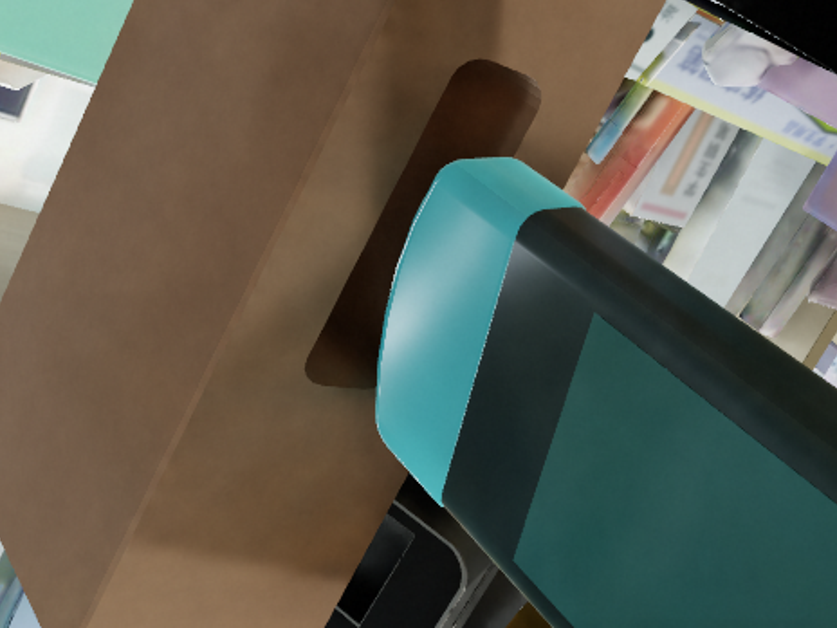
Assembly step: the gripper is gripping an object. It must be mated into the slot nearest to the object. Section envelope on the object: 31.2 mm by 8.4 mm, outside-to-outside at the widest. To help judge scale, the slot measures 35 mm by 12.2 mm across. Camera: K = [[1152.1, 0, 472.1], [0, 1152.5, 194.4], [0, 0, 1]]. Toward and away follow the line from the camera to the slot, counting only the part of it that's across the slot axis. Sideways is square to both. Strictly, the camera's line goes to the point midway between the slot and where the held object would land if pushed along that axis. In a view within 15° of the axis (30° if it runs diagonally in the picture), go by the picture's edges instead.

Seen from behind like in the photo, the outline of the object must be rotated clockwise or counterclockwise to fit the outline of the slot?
clockwise

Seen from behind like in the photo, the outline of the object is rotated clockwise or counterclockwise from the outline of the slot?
counterclockwise

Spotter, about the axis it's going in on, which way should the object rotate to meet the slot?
Clockwise

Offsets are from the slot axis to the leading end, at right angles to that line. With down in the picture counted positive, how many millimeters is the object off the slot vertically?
3.6 mm

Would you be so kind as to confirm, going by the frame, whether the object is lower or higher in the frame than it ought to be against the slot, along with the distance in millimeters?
Lower, 3.6 mm

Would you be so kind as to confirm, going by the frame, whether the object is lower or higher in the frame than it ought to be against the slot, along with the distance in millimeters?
Lower, 3.6 mm

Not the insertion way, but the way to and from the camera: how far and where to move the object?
3.2 mm closer to the camera
